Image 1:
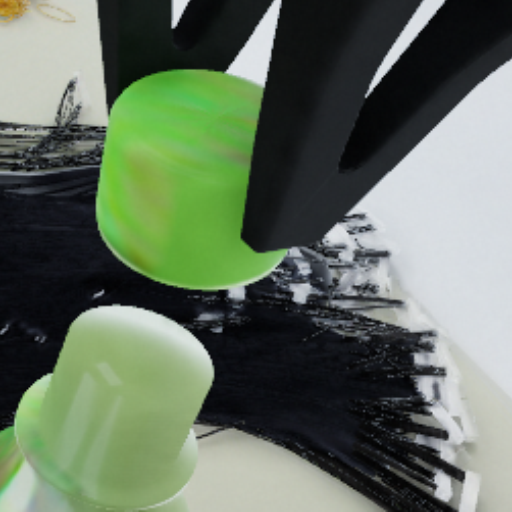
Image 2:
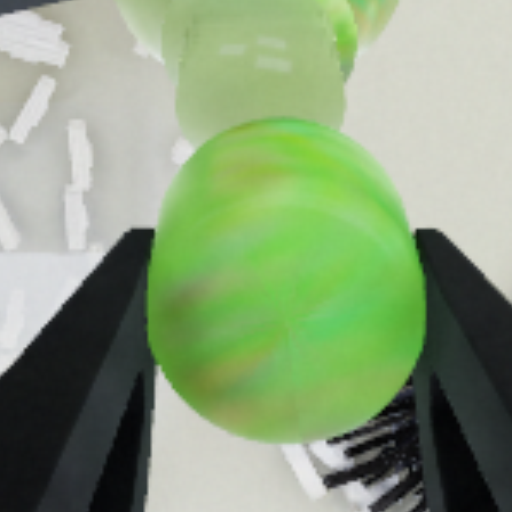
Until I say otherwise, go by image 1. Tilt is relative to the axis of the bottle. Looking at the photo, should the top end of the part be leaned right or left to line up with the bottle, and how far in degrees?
Right, 9°
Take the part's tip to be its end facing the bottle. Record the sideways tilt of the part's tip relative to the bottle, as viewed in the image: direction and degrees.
Right, 9°
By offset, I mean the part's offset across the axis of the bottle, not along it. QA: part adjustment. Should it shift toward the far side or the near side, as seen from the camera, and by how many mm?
Near side, 3.8 mm
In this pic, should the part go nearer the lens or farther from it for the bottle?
Nearer
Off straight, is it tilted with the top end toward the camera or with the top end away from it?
Top toward
